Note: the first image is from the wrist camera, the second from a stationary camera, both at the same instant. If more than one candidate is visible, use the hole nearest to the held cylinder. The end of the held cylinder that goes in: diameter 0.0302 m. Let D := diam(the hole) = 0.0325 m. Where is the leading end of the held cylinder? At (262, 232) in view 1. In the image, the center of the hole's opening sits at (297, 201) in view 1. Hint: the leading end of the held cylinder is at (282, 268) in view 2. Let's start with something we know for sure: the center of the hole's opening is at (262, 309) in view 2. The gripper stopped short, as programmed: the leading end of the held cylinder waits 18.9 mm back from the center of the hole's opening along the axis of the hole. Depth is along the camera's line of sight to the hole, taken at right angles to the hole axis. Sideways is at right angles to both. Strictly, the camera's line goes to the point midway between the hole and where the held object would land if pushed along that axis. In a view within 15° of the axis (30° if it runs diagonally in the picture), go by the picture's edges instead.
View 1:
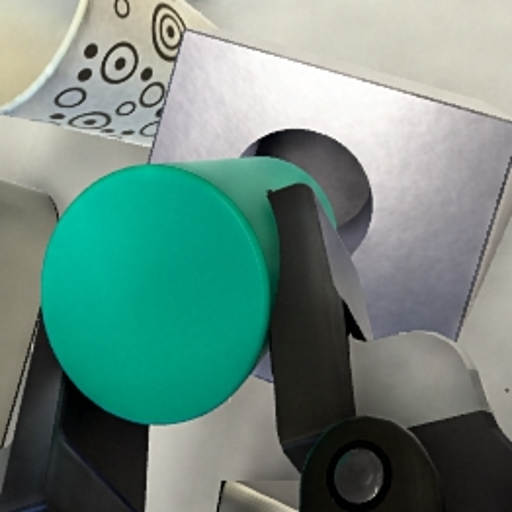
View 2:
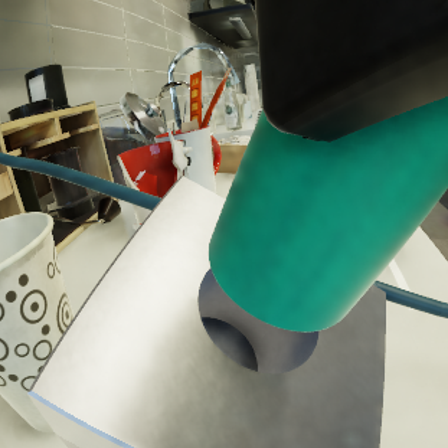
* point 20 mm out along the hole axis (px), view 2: (307, 262)
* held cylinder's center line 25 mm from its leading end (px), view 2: (346, 156)
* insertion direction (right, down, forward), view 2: [-0.44, 0.56, 0.70]
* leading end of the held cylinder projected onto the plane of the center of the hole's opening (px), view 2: (243, 313)
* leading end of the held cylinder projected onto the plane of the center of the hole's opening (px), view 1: (275, 210)
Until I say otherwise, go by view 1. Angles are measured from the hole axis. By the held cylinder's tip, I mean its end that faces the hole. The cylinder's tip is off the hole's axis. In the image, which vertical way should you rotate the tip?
Up
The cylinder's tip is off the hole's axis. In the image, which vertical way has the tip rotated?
Down
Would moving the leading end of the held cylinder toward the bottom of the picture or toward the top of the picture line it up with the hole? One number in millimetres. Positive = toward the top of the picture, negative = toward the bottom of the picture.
2.5
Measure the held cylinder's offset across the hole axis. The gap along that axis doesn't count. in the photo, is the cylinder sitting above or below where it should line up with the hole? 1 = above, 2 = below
2
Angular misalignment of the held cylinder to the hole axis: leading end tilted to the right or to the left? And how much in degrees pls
right, 5.1°
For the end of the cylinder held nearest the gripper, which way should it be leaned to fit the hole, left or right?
right
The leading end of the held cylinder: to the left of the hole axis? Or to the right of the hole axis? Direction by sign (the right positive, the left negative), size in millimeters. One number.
-5.1
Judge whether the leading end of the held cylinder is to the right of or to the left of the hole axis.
left
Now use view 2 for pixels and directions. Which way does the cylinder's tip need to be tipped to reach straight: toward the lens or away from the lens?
Away from the lens, by 3.9°.
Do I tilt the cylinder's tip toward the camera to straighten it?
No.
